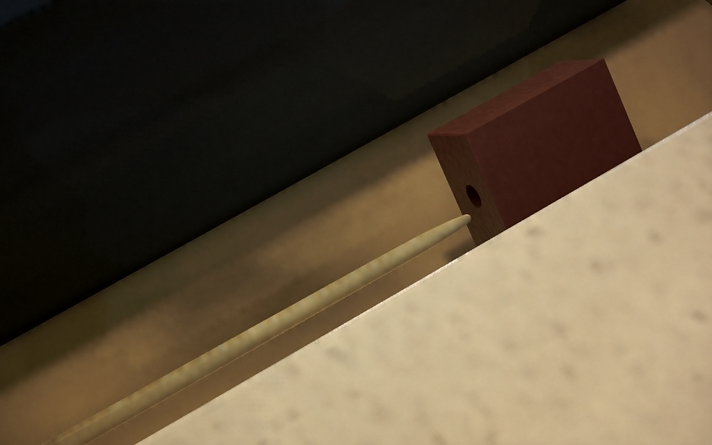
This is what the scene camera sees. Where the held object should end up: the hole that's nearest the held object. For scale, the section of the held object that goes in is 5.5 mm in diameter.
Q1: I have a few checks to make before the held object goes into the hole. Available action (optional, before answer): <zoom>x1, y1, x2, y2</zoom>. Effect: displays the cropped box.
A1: <zoom>390, 150, 510, 270</zoom>
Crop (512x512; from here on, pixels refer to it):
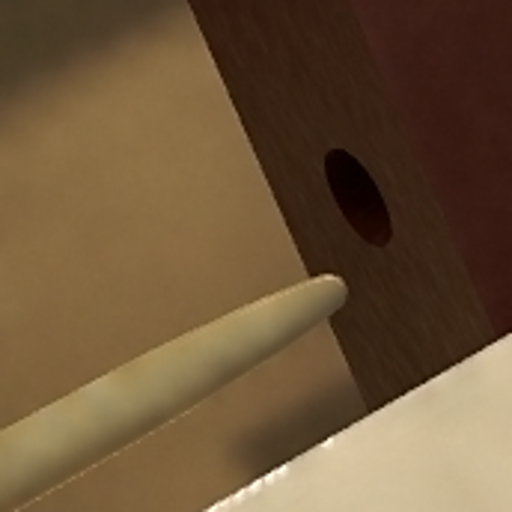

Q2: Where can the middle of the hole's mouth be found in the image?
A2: [358, 197]

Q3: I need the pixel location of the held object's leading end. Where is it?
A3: [341, 285]

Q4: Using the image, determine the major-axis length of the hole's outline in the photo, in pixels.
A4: 110

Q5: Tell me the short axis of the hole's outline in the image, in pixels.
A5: 43

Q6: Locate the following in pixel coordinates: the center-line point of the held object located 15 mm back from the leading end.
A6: [170, 381]

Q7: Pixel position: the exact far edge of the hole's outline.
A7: [339, 208]

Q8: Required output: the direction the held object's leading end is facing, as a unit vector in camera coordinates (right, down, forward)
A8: [0.83, -0.45, 0.34]

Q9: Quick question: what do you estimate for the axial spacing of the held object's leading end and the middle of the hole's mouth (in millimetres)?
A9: 4.5

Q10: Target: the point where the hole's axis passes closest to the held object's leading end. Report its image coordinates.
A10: [307, 226]

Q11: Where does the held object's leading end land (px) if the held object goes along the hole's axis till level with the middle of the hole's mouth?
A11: [391, 256]

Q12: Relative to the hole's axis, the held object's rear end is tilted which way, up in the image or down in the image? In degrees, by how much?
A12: 0°

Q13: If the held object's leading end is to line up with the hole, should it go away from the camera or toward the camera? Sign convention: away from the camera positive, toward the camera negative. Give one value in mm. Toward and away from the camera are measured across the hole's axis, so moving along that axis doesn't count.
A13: 0.0

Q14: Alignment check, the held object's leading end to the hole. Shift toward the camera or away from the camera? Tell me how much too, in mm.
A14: 0.0 mm
